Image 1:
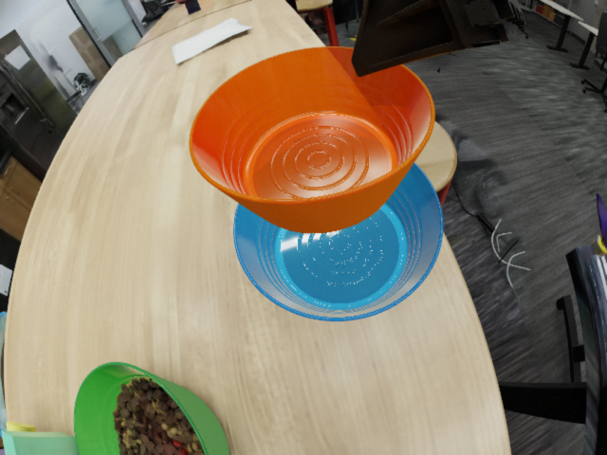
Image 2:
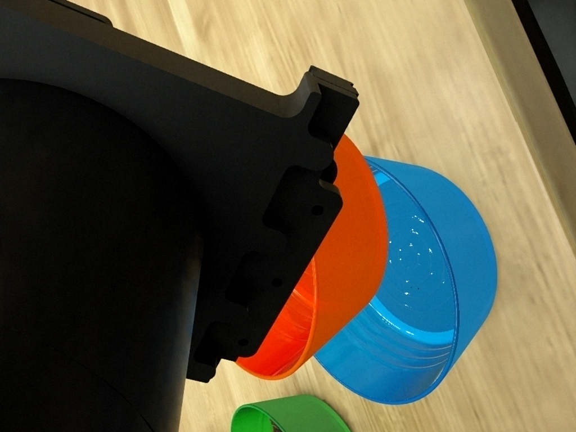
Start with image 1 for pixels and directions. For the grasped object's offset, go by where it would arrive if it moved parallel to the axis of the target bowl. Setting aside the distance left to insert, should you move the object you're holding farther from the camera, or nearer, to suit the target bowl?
Nearer
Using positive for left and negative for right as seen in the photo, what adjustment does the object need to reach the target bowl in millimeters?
-5.8 mm
